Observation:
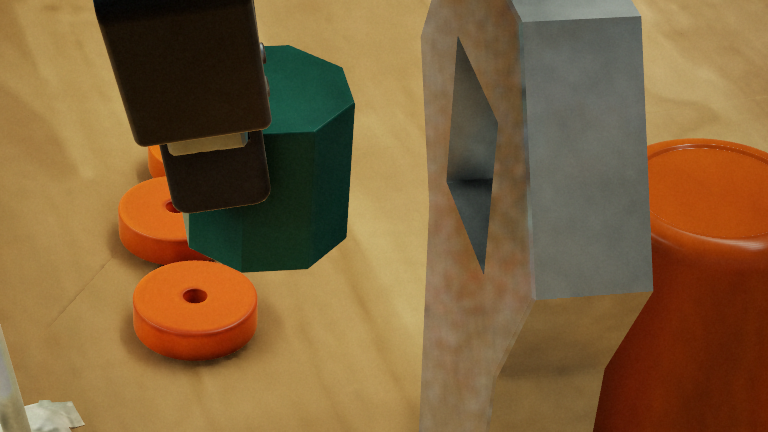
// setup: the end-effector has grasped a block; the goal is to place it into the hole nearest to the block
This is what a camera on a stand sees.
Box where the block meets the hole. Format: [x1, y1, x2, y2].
[140, 0, 560, 420]
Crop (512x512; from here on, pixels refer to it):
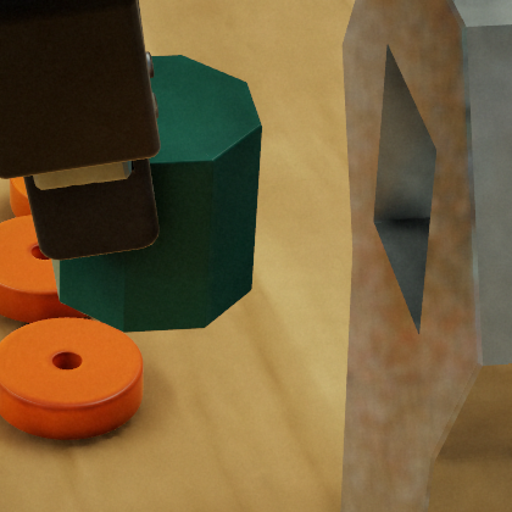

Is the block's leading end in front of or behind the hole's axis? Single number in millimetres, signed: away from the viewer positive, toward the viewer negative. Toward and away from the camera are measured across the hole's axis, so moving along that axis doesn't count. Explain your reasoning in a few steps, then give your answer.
Leading end at [250, 187], hole at [403, 187]
Gap along the axis ≈ 29.2 mm
Pushed straight in, it lands at [398, 178]
Its miss has a component of 4.1 px away from the viewer
Scale that way ≈ 1.18 px/mm
Offset = 4.1 / 1.18 = 3.5 mm
Answer: 3.5

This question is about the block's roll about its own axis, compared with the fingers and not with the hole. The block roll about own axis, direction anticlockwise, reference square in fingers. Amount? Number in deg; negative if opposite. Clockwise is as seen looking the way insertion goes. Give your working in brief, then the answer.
Across its leading end, its midline runs from [245, 268] to [255, 102]
Square in the fingers, that would run from [242, 258] to [257, 111]
So it's rolled about 9° anticlockwise
Answer: 9

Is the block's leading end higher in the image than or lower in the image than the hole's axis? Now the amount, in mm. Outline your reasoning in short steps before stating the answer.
Leading end at [250, 187], hole at [403, 187]
Gap along the axis ≈ 29.2 mm
Pushed straight in, it lands at [398, 178]
Its miss has a component of 9.7 px toward the top of the picture
Scale that way ≈ 5.18 px/mm
Offset = 9.7 / 5.18 = 1.9 mm
Answer: Higher, 1.9 mm

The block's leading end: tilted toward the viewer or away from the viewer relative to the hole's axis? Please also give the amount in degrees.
0°

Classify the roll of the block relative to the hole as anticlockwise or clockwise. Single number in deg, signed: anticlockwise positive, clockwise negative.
-2

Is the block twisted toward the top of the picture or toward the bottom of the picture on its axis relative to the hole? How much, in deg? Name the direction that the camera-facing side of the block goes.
Down, 2°

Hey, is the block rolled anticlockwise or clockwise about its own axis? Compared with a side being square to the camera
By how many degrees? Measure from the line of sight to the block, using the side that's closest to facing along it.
Clockwise, 34°
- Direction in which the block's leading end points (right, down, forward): [0.98, -0.06, 0.19]
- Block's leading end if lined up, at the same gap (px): [253, 197]
